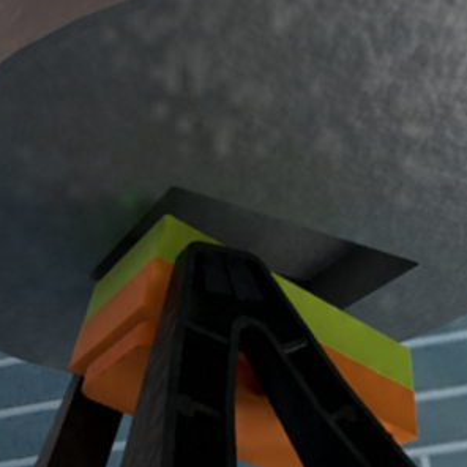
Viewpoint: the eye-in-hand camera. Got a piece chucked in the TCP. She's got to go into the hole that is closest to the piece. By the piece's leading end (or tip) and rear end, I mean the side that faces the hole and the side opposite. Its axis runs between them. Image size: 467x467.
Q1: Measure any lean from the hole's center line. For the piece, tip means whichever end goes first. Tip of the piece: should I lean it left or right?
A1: Left.

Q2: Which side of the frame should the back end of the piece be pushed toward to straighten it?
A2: Right

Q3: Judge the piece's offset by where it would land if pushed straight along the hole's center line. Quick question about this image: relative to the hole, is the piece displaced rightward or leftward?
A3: It's displaced leftward.

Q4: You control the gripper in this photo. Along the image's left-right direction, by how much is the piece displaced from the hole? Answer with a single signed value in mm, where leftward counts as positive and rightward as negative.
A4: +3.4 mm

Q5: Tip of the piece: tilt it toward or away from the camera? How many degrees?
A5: Toward, 11°

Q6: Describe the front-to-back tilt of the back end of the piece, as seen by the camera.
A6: Leaning toward the camera

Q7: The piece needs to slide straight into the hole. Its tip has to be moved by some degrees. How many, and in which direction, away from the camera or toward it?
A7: 11 degrees, toward the camera.
